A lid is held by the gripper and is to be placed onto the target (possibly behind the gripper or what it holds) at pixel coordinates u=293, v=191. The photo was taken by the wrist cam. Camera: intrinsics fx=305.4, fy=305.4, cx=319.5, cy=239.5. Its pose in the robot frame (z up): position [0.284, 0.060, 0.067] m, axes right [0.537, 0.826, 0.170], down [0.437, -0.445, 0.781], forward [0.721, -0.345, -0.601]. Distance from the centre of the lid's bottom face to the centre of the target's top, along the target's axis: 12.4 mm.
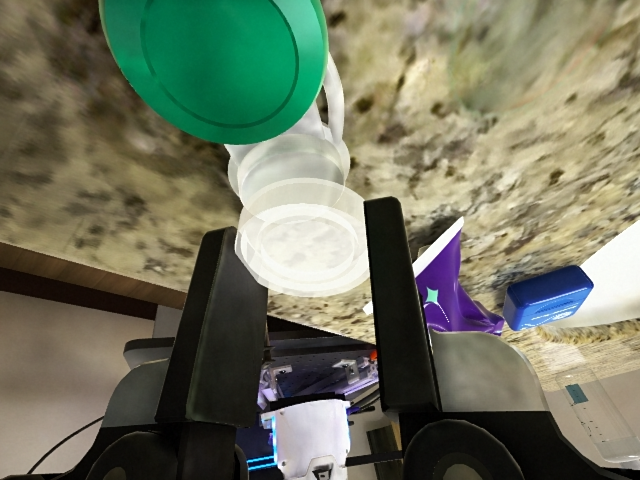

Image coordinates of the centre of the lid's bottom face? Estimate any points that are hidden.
[308, 233]
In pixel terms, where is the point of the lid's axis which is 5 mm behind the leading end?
[307, 249]
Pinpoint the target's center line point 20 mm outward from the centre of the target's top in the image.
[304, 255]
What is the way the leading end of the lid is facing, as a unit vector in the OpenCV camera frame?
[0.02, -0.73, 0.68]
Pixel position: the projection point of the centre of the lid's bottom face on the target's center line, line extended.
[299, 228]
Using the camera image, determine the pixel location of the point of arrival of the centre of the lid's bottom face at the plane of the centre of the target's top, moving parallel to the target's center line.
[301, 196]
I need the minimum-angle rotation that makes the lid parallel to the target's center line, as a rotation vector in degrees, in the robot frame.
[-6, 11, 0]
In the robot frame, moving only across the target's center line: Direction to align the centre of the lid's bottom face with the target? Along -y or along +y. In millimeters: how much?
-y, 0.5 mm
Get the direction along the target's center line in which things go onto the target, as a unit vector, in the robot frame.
[0.00, 0.00, -1.00]
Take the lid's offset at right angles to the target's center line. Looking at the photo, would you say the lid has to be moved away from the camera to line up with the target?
No
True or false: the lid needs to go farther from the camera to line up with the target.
False
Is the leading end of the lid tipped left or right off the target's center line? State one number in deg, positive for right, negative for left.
10.6
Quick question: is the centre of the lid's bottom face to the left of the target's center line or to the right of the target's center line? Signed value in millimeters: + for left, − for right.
-1.8
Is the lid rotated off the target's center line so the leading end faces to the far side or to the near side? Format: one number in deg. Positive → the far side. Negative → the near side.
6.2
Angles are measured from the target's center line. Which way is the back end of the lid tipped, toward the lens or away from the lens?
Toward the lens
